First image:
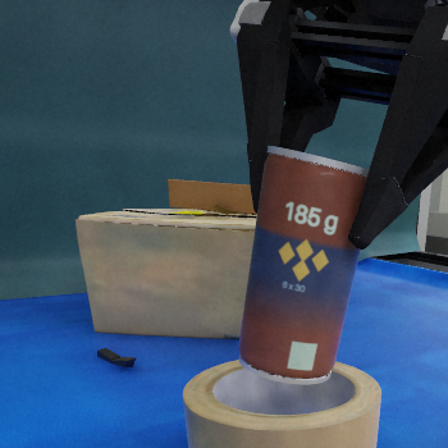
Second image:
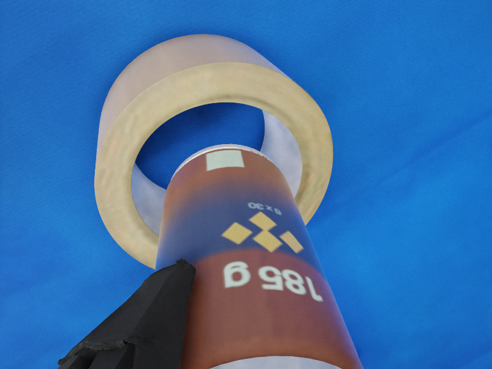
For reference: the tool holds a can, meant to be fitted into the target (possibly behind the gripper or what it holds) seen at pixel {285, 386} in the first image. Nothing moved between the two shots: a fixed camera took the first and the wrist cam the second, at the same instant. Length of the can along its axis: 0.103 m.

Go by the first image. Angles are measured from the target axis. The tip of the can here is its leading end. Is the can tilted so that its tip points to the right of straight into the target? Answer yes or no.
no
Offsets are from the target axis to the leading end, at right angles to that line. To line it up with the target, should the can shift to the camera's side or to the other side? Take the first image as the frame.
the camera's side
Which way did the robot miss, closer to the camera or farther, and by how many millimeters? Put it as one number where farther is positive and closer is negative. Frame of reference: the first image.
+1 mm
